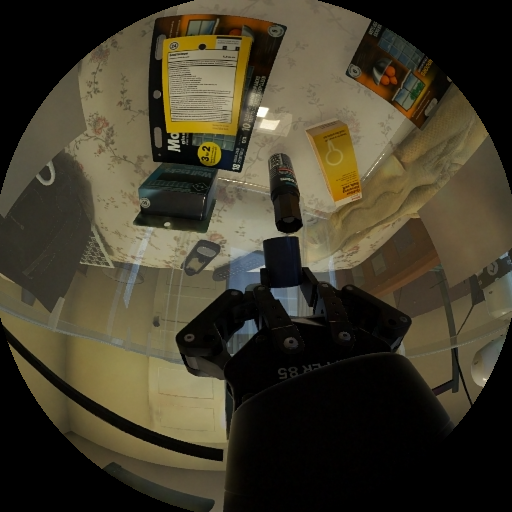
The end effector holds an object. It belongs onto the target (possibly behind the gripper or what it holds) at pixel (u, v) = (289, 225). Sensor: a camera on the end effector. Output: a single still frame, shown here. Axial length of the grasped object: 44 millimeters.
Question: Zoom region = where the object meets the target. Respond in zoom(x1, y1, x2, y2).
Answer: zoom(210, 190, 330, 310)
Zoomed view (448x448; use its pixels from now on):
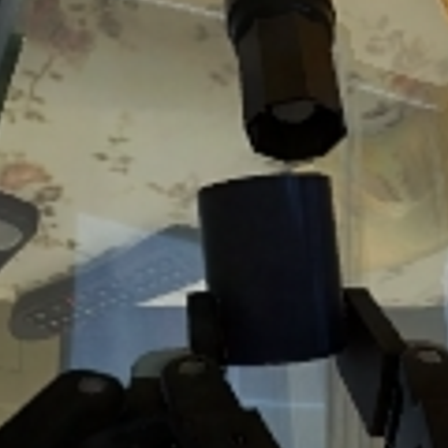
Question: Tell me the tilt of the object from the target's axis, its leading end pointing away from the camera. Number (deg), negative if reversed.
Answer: -26
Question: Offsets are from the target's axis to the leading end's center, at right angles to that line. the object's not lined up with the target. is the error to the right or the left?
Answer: to the left
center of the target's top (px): [296, 131]
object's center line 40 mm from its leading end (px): [279, 342]
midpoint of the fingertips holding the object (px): [275, 326]
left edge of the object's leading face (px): [196, 193]
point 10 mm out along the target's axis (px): [300, 160]
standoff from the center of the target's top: 18 mm
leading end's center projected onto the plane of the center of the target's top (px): [258, 131]
